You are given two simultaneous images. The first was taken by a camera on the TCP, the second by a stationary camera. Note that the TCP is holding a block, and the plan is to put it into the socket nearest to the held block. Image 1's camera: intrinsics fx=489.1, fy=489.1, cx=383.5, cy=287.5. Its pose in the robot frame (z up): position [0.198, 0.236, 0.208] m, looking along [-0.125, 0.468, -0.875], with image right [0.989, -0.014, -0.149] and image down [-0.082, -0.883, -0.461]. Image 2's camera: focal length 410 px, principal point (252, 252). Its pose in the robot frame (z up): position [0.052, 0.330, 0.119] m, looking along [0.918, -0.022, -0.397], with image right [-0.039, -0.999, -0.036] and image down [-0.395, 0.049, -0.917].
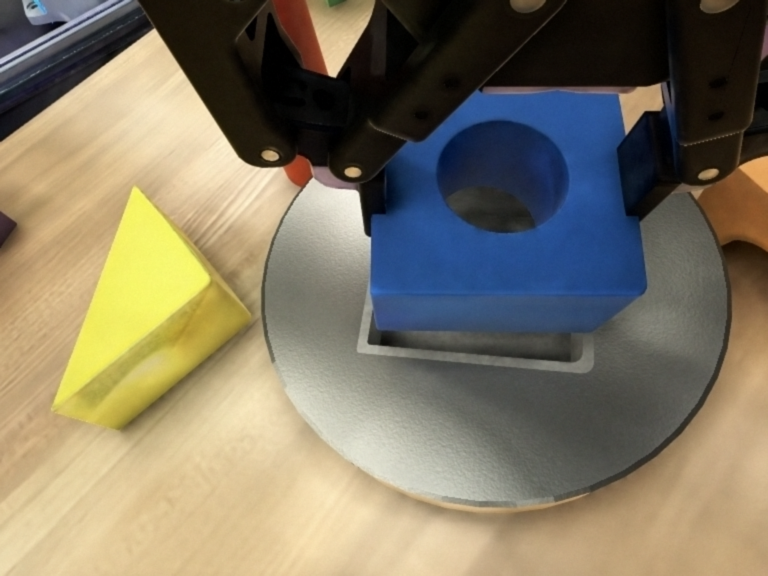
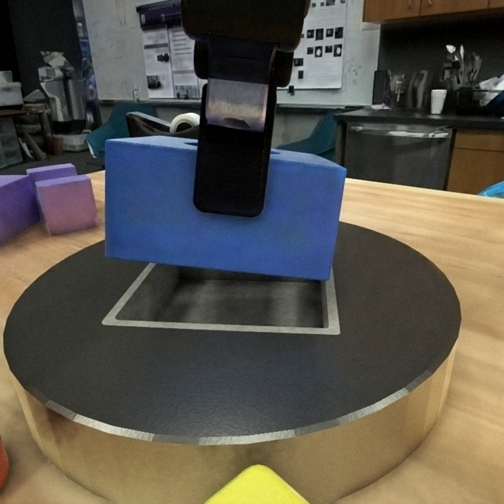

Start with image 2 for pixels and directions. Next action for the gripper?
Swing the block's top 9 degrees left and 6 degrees closer to the camera, pivoting on its bottom. Turn it 7 degrees clockwise, as seen from its top. Move the block 3.3 mm right and 1.9 mm closer to the camera. Then guide it straight in.

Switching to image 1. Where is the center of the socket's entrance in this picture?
(477, 261)

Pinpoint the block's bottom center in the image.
(482, 231)

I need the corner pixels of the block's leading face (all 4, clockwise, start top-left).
(381, 144), (575, 143), (600, 333), (376, 331)

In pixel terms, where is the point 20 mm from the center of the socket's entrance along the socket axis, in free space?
(478, 232)

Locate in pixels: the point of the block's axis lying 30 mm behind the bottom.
(497, 188)

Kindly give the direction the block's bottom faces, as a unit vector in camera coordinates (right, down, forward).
[0.04, 0.33, 0.94]

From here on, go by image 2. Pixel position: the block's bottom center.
(224, 240)

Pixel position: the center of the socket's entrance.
(234, 274)

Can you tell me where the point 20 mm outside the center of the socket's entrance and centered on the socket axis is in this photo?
(232, 231)

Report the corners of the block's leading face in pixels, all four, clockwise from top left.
(101, 258), (155, 213), (303, 229), (330, 281)

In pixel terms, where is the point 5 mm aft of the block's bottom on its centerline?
(225, 229)

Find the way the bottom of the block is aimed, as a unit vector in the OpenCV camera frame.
[-0.11, 0.95, 0.29]

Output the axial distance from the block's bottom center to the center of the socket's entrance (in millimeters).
15.3 mm

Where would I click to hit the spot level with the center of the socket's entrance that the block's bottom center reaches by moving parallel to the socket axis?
(226, 273)

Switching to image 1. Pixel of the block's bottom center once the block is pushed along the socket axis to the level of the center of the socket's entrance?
(481, 253)

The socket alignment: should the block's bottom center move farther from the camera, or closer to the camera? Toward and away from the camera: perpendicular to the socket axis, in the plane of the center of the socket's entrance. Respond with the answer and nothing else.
closer
